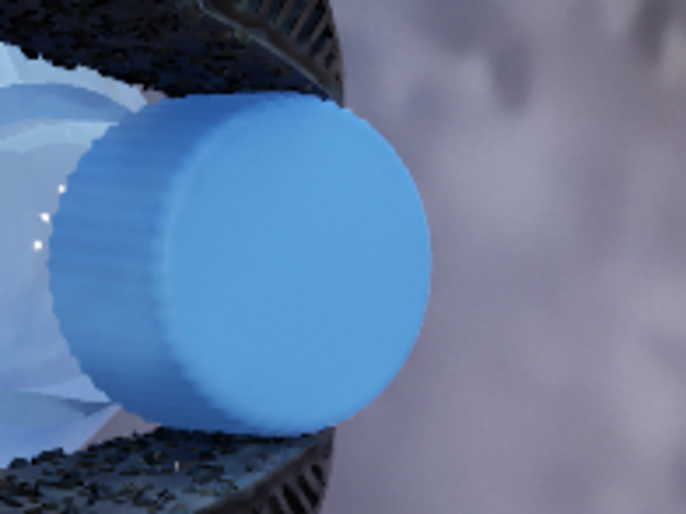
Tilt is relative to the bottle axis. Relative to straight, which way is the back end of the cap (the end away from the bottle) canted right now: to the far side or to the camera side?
Far side
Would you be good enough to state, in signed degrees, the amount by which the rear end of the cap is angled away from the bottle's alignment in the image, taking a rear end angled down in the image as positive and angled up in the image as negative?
-3.6°
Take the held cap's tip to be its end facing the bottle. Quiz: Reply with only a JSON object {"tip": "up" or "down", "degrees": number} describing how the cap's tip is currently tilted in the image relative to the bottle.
{"tip": "down", "degrees": 3.6}
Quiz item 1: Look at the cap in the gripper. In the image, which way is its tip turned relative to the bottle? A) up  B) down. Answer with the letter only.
B
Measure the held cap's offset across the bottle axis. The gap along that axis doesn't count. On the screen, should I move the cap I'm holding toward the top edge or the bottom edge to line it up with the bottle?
bottom
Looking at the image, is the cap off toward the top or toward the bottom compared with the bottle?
It's off toward the top of the image.
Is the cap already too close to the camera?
No
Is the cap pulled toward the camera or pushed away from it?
pushed
